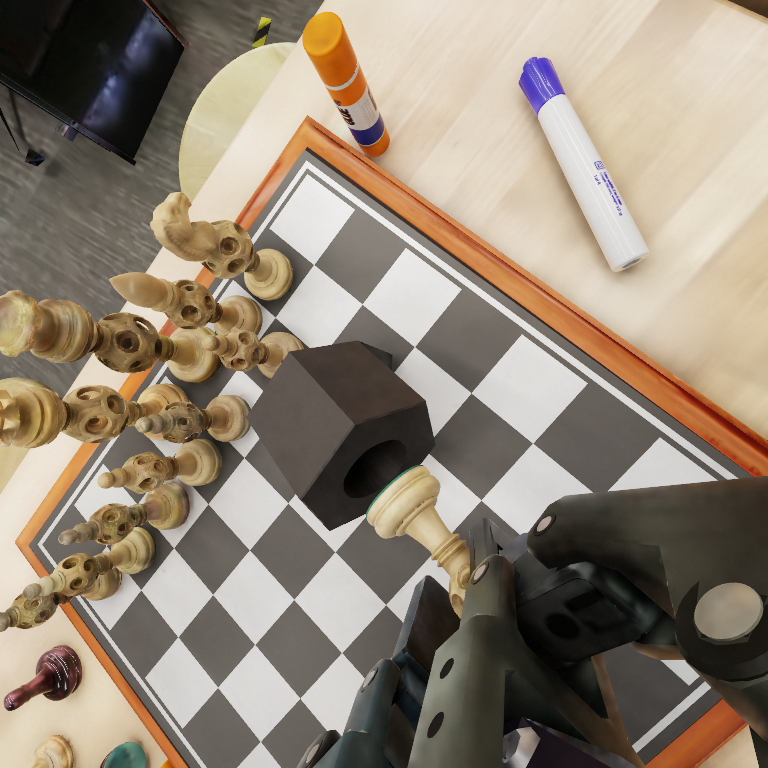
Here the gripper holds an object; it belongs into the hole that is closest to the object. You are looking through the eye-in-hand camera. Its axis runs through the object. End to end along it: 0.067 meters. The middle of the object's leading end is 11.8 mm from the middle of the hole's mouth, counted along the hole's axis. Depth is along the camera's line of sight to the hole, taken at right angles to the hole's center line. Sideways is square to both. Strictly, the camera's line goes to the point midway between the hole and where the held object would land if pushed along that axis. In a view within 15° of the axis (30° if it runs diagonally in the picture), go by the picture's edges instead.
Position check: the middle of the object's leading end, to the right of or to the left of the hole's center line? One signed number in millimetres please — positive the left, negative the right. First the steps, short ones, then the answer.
Leading end at [395, 491], hole at [376, 469]
Gap along the axis ≈ 11.8 mm
Pushed straight in, it lands at [375, 468]
Its miss has a component of 0.3 px to the left
Scale that way ≈ 2.74 px/mm
Offset = 0.3 / 2.74 = 0.1 mm
=> 0.1
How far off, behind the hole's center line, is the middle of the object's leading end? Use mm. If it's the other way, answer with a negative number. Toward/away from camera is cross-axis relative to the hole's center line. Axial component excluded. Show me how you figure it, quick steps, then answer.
Leading end at [395, 491], hole at [376, 469]
Gap along the axis ≈ 11.8 mm
Pushed straight in, it lands at [375, 468]
Its miss has a component of 0.9 px toward the viewer
Scale that way ≈ 1.3 px/mm
Offset = 0.9 / 1.3 = 0.7 mm
=> -0.7
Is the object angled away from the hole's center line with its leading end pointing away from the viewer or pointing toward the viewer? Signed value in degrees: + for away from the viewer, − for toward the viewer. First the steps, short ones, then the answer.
Leading end at [395, 491]
30 mm back along its center line: [456, 561]
If it were straight, that would be at [454, 560]
The difference has a component of 3.7 px away from the viewer
At about 0.78 px/mm, that's 3.7 / 0.78 = 4.7 mm
Its tail end leans asin(4.7 / 30) = 9° that way, so its leading end points toward the viewer
=> -9
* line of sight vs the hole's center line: 62°
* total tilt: 9°
